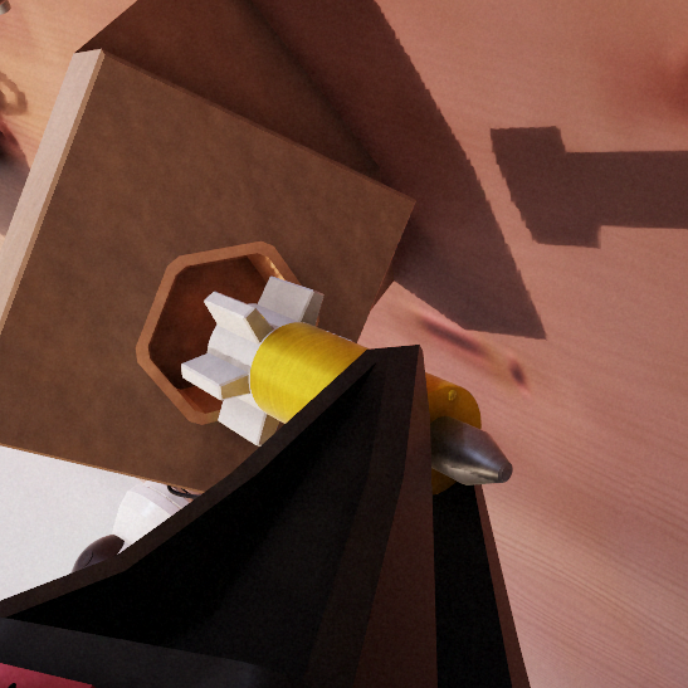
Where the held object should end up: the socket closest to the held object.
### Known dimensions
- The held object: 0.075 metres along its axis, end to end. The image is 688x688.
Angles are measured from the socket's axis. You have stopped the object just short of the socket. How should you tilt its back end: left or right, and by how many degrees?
Left, 9°

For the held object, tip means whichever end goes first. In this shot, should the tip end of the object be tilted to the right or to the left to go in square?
It should be tilted to the right.

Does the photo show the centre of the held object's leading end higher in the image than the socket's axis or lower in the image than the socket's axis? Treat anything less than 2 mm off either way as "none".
none
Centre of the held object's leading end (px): (246, 349)
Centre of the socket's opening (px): (231, 334)
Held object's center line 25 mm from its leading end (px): (312, 380)
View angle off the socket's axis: 27°
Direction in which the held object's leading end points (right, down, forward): [-0.53, -0.23, 0.81]
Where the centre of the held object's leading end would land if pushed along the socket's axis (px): (229, 336)
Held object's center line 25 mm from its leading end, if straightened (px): (295, 383)
